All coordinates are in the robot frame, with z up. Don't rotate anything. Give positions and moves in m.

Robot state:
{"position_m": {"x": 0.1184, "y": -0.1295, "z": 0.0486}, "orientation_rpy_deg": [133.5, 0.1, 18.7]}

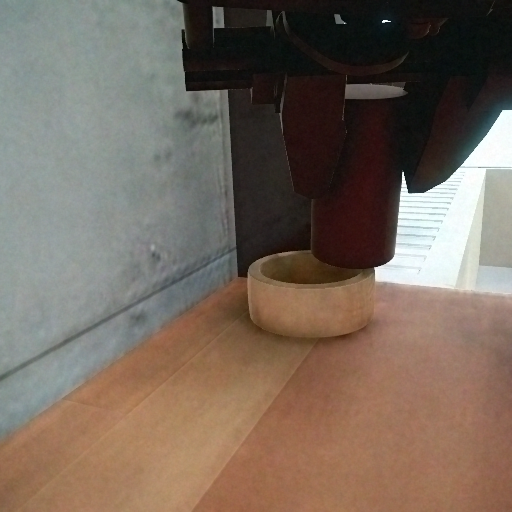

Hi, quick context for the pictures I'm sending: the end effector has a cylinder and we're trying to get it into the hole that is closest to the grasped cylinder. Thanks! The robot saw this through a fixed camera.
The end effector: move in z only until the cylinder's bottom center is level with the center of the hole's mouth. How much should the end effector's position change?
{"x": 0.0000, "y": 0.0000, "z": -0.0035}
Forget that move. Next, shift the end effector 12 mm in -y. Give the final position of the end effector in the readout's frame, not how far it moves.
{"x": 0.1184, "y": -0.1415, "z": 0.0486}
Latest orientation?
[133.5, 0.1, 18.7]
